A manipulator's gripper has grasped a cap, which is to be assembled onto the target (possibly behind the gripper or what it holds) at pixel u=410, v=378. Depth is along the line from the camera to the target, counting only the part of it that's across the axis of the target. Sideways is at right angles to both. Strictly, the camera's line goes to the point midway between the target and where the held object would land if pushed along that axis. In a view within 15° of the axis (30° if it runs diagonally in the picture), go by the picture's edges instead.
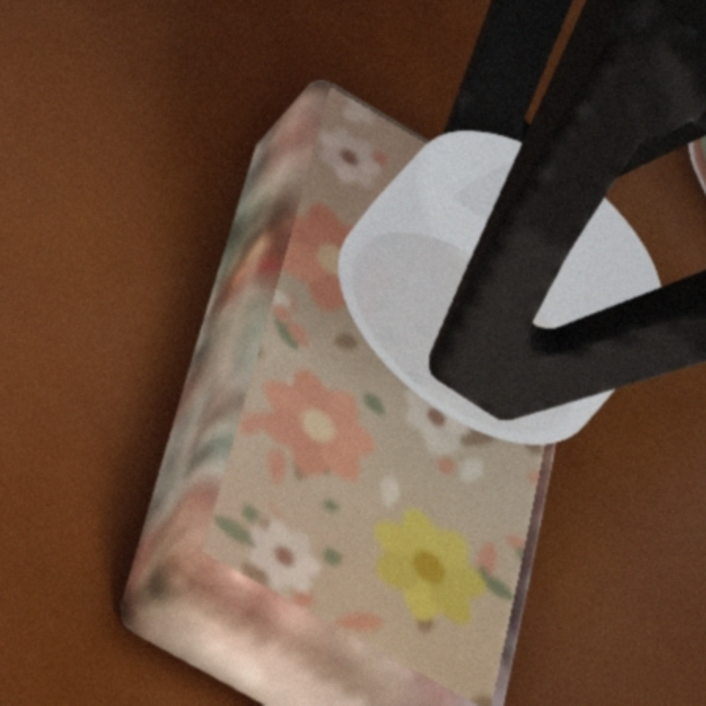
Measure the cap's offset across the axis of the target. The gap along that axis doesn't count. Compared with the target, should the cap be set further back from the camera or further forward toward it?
Further back
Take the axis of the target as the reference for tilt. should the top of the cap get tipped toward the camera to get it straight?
yes
